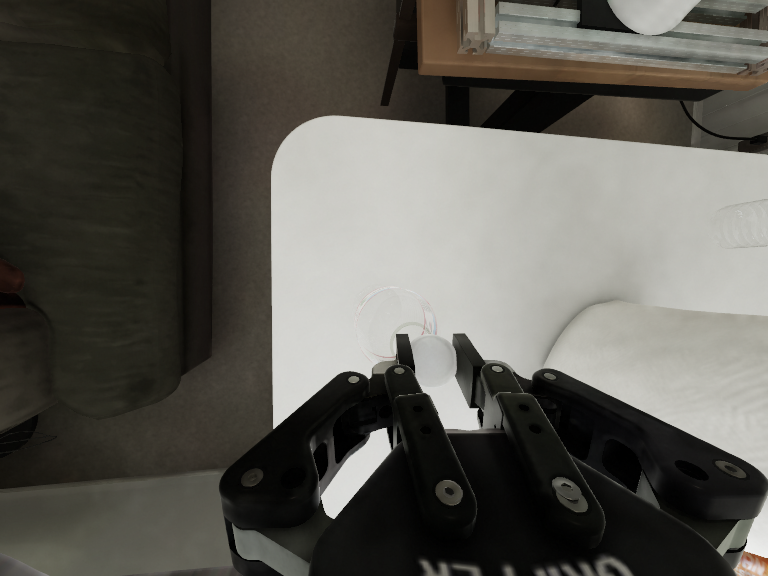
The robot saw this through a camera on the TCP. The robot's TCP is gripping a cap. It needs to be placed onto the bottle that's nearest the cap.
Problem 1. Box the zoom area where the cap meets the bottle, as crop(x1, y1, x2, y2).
crop(380, 310, 500, 430)
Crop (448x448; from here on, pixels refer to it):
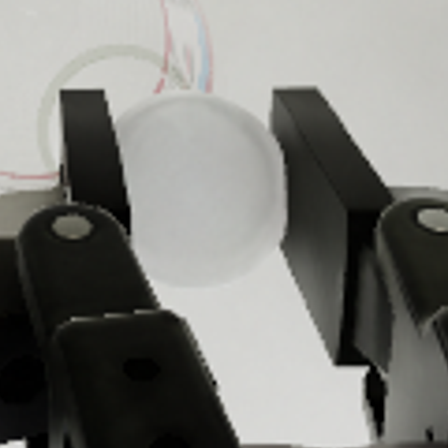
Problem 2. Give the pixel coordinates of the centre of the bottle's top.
(135, 143)
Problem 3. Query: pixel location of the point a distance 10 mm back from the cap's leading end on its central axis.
(195, 191)
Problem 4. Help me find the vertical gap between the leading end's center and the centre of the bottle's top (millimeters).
6.0 mm
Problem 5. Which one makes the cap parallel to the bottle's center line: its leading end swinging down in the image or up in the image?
up
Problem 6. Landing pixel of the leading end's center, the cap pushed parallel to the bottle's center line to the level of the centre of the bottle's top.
(172, 172)
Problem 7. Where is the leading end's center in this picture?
(184, 183)
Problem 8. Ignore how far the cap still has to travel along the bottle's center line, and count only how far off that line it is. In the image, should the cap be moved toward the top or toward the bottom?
Top
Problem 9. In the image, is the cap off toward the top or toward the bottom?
Bottom
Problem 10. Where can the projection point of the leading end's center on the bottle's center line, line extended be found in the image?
(145, 154)
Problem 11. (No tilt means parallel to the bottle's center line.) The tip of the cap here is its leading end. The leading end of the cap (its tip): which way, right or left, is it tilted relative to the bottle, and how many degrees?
Right, 8°
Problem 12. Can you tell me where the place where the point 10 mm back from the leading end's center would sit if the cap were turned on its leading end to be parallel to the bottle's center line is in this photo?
(205, 204)
